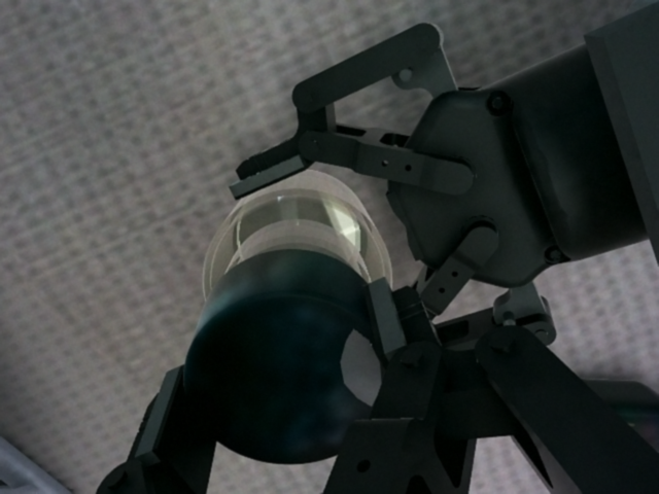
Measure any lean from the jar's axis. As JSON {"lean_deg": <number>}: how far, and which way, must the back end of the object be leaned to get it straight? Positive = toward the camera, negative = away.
{"lean_deg": 9}

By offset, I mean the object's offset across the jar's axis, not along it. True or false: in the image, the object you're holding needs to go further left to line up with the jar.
False

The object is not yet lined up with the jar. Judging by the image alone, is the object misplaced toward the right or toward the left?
Toward the left

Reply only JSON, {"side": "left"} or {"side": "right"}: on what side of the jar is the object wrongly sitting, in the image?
{"side": "left"}

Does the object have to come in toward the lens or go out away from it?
in
